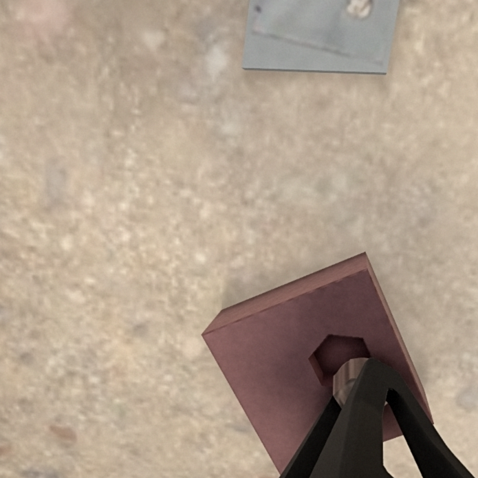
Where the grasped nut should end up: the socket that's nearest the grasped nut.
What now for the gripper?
Tilt the grasped nut's tail end 2° to the left and 15° toward the viewer, pivoting on its leading end. Shift the grasped nut 7.8 mm to the left and 3.4 mm toward the viewer. Then slide it straight in.
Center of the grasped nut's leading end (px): (361, 375)
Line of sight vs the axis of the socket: 30°
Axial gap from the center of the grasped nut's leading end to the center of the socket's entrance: 3.7 mm
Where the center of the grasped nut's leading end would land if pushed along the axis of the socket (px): (361, 370)
